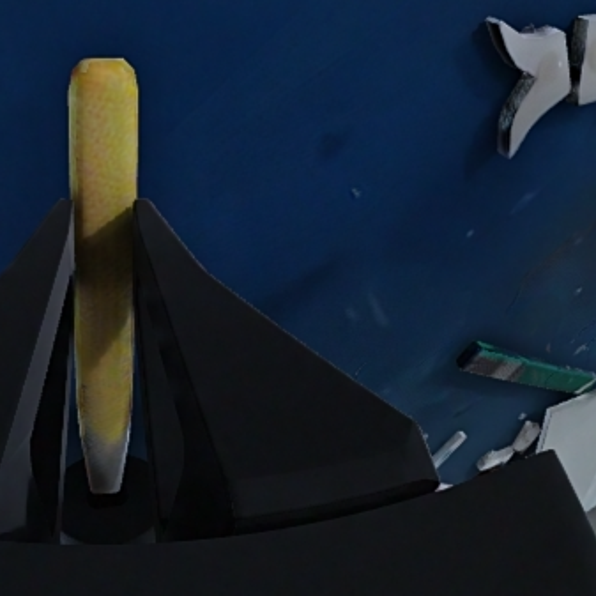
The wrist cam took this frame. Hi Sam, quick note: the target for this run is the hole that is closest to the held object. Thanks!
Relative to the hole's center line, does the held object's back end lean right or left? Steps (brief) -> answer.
Leading end at (105, 488)
50 mm back along its center line: (103, 356)
If it were straight, that would be at (74, 373)
The difference has a component of 32.9 px right
At about 4.53 px/mm, that's 32.9 / 4.53 = 7.3 mm
Its back end leans asin(7.3 / 50) = 8° that way, so its leading end points left
Final answer: Right
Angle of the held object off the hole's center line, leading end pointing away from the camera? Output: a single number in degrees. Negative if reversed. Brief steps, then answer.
Leading end at (105, 488)
50 mm back along its center line: (103, 356)
If it were straight, that would be at (74, 373)
The difference has a component of 12.9 px away from the camera
At about 3.08 px/mm, that's 12.9 / 3.08 = 4.2 mm
Its back end leans asin(4.2 / 50) = 5° that way, so its leading end points towards the camera
Final answer: -5
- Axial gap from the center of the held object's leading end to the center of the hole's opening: 5.8 mm
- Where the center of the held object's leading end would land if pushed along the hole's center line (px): (108, 498)
